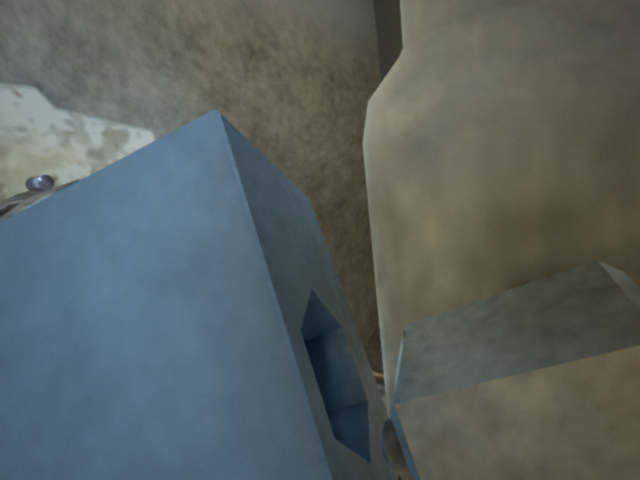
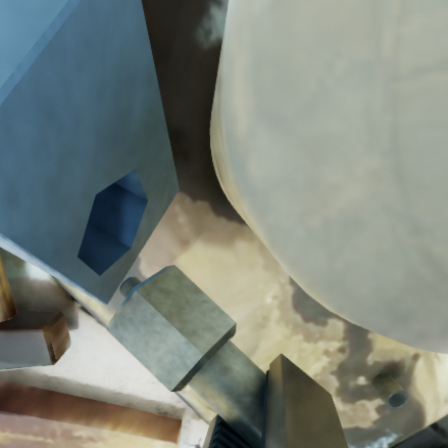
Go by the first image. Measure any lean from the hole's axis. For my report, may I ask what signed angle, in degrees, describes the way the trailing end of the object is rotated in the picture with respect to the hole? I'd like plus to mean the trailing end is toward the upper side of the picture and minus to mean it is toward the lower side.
-3°
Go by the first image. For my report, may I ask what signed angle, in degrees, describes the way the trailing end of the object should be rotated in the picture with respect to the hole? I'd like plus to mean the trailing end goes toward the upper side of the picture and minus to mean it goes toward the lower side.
+3°
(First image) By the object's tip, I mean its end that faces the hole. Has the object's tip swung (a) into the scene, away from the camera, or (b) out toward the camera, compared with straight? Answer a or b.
a
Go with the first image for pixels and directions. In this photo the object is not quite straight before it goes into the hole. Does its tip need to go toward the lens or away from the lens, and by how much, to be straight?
Toward the lens, 14°
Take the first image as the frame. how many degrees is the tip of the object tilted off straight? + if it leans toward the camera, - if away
-14°
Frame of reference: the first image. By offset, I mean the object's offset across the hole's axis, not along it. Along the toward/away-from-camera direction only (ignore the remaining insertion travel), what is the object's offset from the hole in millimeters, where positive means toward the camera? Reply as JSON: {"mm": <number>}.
{"mm": 11}
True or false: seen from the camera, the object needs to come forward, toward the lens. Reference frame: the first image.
False
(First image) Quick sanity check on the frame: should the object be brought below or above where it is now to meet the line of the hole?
Above
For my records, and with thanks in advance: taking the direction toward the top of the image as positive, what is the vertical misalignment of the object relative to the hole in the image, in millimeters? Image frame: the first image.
-15 mm
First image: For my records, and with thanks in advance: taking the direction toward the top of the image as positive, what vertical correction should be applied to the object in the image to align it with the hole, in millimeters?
+15 mm
